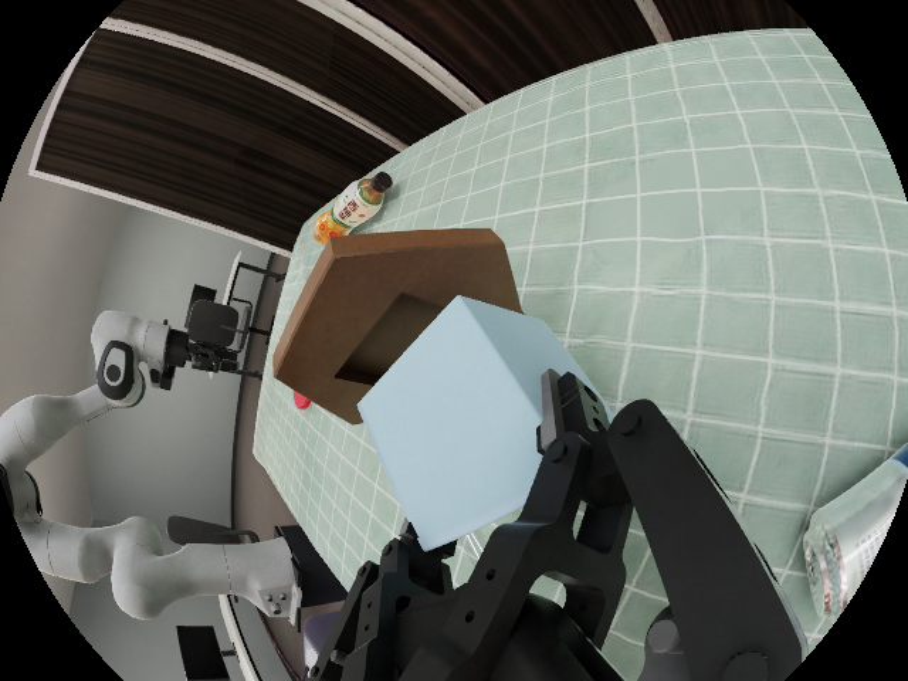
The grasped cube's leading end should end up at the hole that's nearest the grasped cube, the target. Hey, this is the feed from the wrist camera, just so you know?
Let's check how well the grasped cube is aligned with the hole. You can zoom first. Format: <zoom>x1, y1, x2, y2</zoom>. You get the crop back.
<zoom>120, 60, 610, 550</zoom>
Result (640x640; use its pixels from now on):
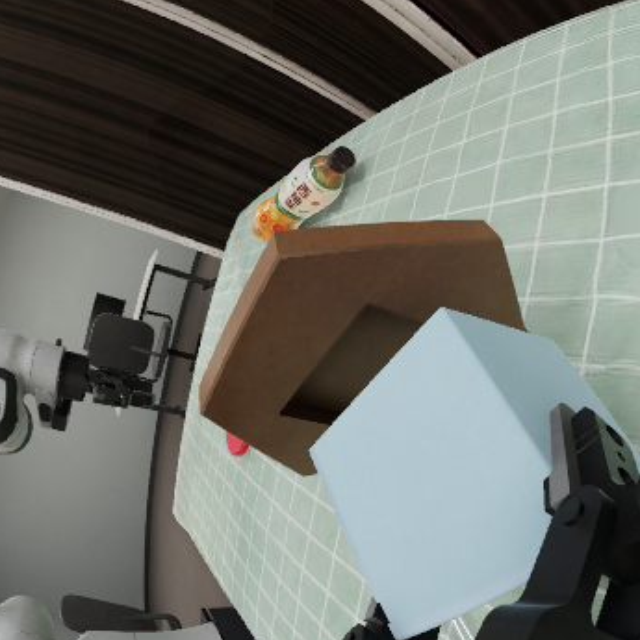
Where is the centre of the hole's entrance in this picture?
(381, 382)
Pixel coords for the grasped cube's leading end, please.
(436, 395)
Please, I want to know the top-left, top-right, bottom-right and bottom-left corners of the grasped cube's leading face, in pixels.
(427, 300), (554, 339), (441, 446), (303, 455)
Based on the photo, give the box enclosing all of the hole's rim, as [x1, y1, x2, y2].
[276, 298, 485, 437]
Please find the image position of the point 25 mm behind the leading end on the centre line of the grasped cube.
(471, 454)
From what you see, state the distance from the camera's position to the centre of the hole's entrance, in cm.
19.2 cm
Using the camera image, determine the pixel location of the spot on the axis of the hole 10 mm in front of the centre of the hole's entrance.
(388, 399)
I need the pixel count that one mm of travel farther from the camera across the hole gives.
1.4
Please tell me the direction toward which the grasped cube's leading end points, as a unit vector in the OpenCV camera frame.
[-0.45, -0.75, 0.48]
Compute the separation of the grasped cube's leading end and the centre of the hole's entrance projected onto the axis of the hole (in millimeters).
36.2
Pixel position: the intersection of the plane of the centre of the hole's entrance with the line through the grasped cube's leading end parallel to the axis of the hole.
(402, 327)
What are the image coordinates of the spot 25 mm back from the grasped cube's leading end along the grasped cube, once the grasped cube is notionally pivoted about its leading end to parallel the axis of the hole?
(466, 453)
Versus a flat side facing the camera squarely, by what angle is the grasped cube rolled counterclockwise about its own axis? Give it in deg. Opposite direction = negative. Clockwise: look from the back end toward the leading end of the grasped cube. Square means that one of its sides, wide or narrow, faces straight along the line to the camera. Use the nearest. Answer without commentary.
33
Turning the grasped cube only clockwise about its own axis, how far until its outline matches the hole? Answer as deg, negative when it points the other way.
1
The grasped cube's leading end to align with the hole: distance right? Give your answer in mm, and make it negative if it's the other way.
-17.5
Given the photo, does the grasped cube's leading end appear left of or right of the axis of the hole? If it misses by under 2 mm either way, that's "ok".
Right
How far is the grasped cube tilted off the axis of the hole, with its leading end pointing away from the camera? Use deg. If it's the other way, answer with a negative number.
-8
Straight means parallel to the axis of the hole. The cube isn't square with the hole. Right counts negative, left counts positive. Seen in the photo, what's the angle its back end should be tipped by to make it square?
4°
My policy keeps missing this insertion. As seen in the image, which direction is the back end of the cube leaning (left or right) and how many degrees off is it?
Right, 4 degrees
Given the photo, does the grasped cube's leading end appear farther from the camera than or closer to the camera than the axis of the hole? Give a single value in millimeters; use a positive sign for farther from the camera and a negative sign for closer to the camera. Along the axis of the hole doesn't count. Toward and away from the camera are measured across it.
-27.1
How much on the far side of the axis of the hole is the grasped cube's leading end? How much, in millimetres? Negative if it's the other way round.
-27.1
